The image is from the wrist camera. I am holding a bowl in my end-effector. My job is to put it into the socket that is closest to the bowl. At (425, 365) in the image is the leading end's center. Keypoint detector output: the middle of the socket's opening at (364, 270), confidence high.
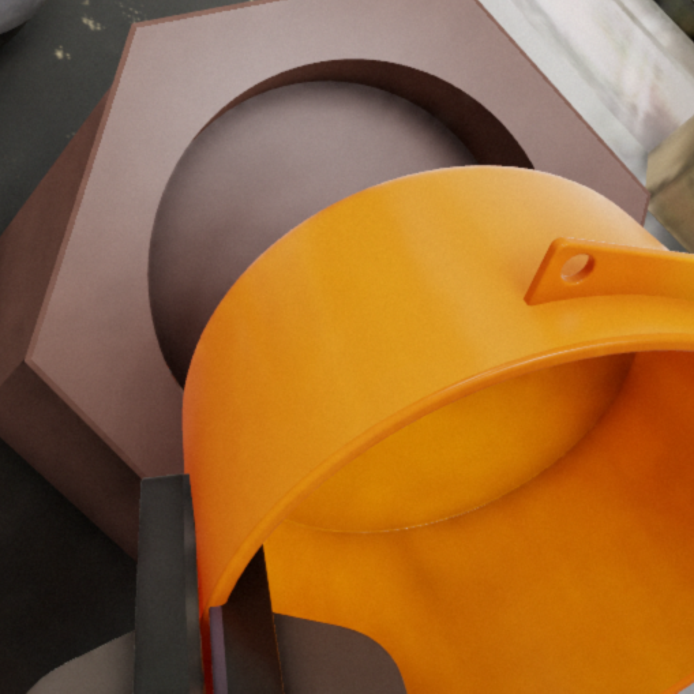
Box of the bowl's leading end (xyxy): [191, 163, 641, 526]
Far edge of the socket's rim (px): (557, 317)
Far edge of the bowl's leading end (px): (616, 383)
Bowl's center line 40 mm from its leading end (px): (528, 583)
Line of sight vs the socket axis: 15°
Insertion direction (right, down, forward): [-0.22, 0.08, 0.97]
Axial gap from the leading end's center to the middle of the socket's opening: 36.6 mm
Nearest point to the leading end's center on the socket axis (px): (423, 276)
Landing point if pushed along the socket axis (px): (365, 343)
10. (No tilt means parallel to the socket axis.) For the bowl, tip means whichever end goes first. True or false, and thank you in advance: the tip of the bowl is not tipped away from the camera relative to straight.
True
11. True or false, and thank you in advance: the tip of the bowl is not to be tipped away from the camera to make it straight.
False
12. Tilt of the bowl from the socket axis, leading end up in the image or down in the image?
Up
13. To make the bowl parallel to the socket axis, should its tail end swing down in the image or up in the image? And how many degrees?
Up, 33°
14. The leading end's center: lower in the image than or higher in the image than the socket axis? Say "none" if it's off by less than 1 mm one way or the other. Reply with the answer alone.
Lower
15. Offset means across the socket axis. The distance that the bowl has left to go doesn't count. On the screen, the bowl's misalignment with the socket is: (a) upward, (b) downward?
(b) downward
